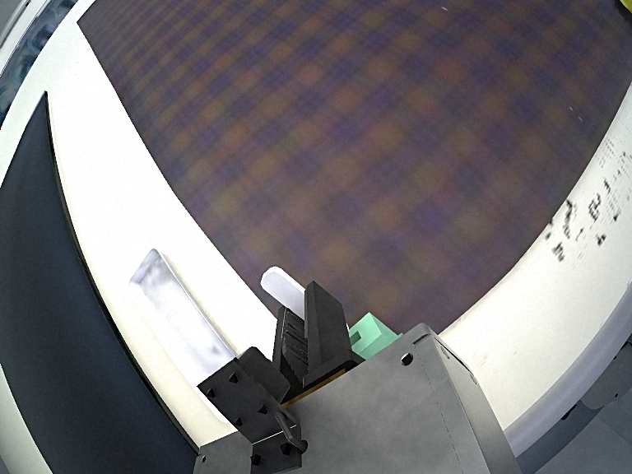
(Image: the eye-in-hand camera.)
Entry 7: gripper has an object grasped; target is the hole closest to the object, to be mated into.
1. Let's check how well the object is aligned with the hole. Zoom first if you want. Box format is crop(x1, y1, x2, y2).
crop(270, 250, 370, 350)
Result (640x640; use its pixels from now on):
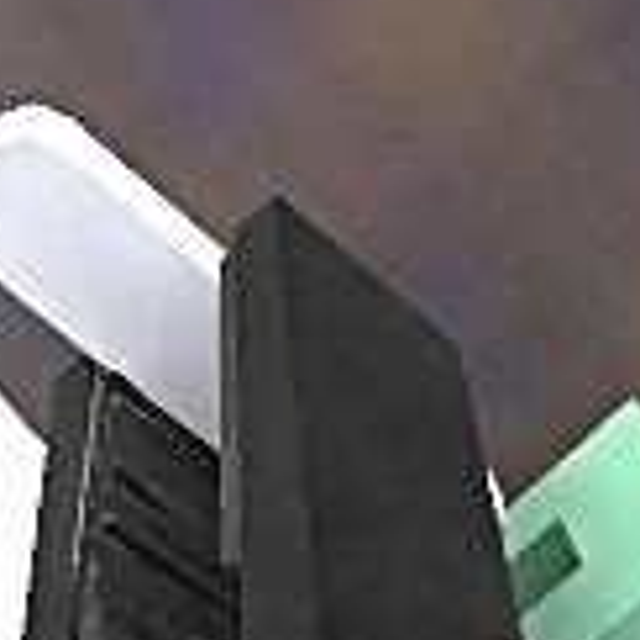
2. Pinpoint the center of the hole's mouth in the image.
(513, 590)
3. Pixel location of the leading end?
(469, 553)
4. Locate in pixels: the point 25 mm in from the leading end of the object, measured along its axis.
(320, 435)
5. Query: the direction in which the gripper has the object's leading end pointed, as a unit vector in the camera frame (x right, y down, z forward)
[0.70, 0.66, 0.29]
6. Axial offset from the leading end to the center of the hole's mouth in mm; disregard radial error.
8.4 mm
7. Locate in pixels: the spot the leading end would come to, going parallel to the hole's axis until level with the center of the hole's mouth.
(515, 585)
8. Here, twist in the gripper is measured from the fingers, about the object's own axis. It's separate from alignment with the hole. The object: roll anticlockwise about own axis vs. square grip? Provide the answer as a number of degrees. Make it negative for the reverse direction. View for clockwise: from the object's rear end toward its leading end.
2
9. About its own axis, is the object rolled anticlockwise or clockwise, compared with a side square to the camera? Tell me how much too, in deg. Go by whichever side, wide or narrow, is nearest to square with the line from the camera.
27° clockwise
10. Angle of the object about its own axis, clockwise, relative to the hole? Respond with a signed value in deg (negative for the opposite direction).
7
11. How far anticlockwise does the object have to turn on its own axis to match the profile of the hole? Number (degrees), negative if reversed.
7
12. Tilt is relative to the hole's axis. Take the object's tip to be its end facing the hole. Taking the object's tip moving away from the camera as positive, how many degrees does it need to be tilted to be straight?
4°
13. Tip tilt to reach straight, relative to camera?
4° away from the camera.
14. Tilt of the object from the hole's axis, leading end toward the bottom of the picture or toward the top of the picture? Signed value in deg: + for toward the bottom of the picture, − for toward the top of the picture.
2
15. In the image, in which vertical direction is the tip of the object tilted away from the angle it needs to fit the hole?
Down
